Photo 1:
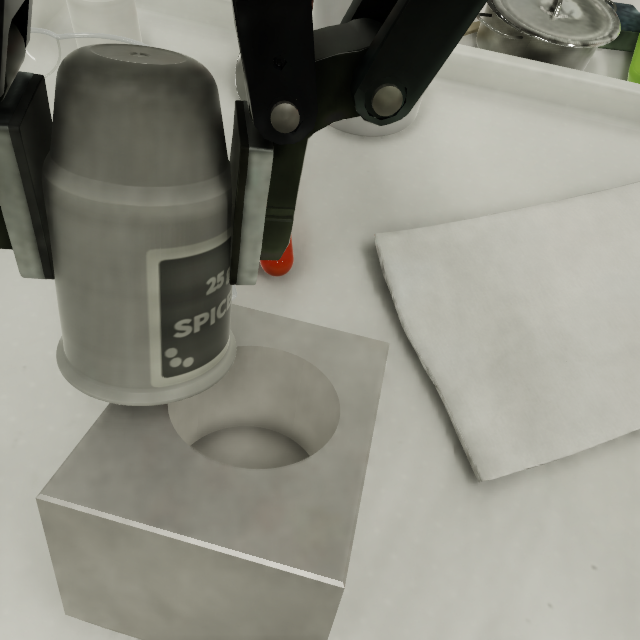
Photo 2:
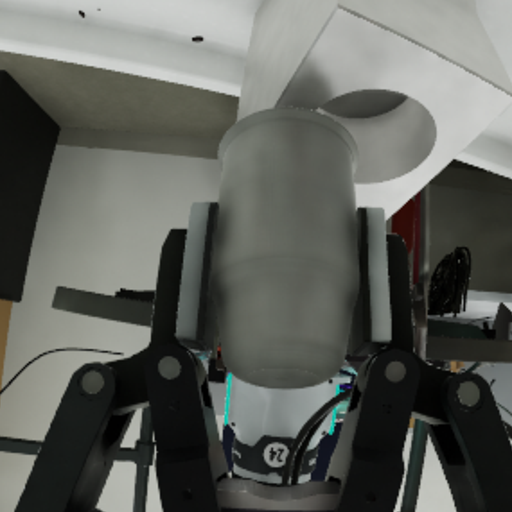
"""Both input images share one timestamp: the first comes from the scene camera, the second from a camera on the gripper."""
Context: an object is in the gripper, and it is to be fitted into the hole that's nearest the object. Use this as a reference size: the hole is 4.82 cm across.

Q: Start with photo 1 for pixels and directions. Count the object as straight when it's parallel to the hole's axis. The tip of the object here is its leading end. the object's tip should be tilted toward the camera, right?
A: no

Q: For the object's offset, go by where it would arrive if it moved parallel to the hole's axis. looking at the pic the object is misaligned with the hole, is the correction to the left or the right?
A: to the right
